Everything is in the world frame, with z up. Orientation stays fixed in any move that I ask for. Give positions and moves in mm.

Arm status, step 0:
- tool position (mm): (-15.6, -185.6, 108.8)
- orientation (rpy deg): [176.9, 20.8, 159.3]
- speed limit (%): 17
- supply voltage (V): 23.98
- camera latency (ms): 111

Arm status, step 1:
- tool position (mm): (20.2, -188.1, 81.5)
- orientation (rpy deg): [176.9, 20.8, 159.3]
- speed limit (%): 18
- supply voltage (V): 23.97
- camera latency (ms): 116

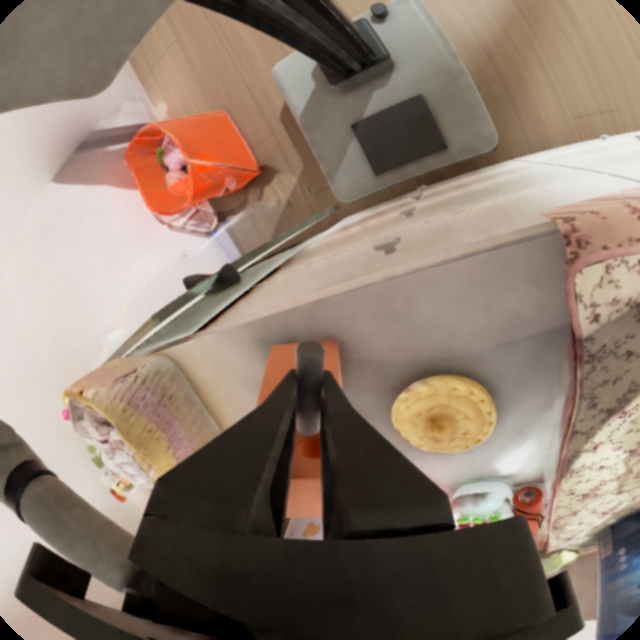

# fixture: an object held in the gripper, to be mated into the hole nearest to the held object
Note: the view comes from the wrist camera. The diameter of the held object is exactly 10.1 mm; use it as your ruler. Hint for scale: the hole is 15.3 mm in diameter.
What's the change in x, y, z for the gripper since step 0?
(35.8, -2.5, -27.3)
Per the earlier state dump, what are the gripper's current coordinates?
(20.2, -188.1, 81.5)
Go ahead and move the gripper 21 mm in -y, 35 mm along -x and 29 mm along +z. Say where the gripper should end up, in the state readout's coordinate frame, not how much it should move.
(-14.8, -209.1, 110.5)
